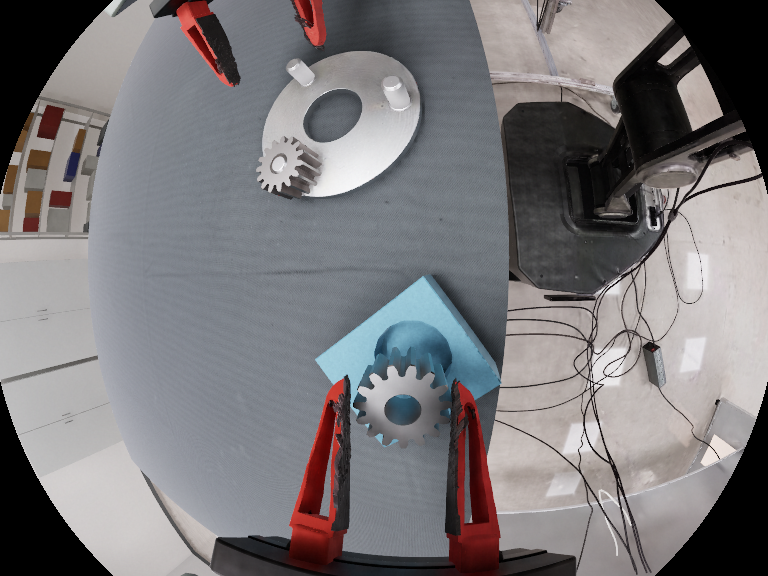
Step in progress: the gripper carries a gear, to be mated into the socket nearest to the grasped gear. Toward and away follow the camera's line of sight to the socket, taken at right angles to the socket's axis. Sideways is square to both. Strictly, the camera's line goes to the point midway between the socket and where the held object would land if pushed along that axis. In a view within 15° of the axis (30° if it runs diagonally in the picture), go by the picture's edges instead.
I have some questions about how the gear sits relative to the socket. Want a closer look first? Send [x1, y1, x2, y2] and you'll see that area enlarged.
[320, 270, 500, 450]
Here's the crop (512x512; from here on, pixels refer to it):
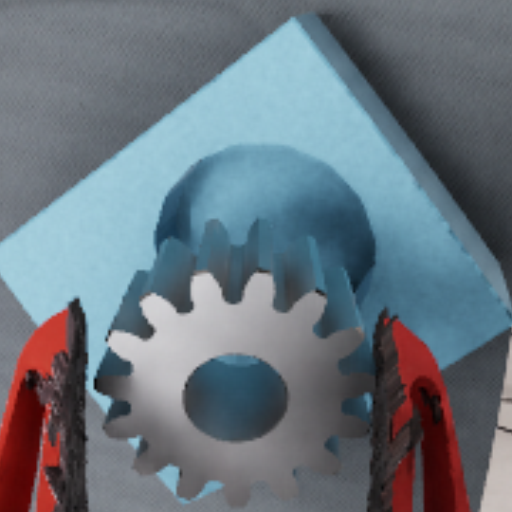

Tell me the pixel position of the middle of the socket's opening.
(262, 253)

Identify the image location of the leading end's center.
(240, 328)

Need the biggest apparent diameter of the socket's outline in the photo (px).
223 px

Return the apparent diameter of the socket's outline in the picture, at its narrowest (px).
207 px

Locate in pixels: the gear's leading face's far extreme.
(191, 417)

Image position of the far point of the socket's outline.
(215, 340)

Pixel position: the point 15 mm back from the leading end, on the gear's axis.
(237, 366)

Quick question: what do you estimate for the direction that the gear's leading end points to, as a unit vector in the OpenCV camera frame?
[0.10, -0.08, 0.99]

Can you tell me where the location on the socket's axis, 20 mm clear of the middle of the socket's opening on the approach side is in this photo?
(241, 290)

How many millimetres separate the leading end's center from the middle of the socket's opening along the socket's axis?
17.5 mm

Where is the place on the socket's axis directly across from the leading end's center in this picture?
(244, 285)

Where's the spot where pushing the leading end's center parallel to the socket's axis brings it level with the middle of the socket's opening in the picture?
(258, 292)

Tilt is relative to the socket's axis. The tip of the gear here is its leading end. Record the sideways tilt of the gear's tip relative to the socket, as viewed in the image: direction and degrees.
Left, 9.5°

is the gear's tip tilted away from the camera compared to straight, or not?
yes

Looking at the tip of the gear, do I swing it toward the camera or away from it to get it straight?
Toward

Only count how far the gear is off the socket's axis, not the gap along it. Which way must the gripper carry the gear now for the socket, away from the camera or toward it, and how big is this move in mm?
Toward the camera, 7.8 mm.
